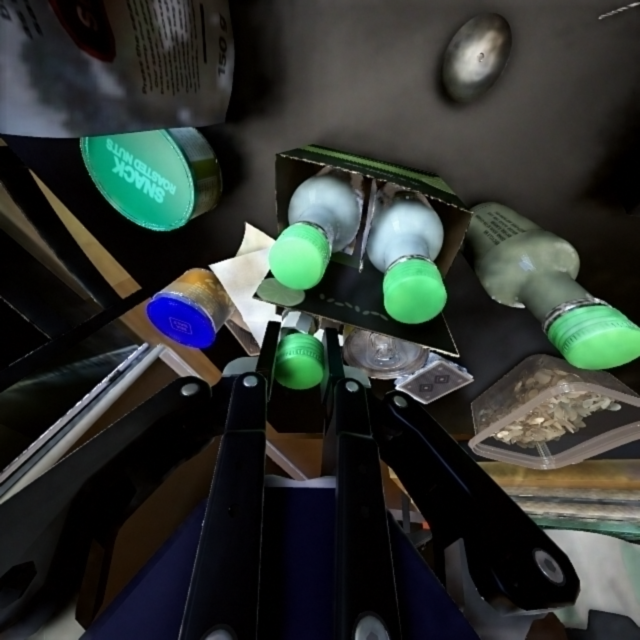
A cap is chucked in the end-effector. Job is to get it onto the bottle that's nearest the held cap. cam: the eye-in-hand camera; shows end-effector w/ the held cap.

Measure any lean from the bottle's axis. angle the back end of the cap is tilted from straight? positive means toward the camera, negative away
+6°
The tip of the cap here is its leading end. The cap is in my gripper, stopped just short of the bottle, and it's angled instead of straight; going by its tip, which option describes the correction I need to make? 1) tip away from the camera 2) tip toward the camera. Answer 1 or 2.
2
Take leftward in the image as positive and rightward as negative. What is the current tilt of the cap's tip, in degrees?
12°
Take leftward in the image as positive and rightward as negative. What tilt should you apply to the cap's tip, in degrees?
-12°
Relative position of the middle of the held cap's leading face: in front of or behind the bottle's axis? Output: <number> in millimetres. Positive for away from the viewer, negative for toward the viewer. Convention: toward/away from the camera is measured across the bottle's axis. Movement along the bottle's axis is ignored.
-4
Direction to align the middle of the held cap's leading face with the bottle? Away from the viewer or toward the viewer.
away
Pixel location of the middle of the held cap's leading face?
(300, 349)
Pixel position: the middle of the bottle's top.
(293, 339)
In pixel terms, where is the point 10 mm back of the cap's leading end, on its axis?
(299, 363)
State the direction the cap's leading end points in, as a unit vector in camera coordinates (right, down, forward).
[-0.03, -0.60, 0.80]
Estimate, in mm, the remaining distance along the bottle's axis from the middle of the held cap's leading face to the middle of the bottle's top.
8 mm
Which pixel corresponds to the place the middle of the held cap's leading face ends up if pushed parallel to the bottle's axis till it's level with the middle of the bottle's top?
(304, 338)
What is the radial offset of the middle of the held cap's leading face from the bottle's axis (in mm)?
7
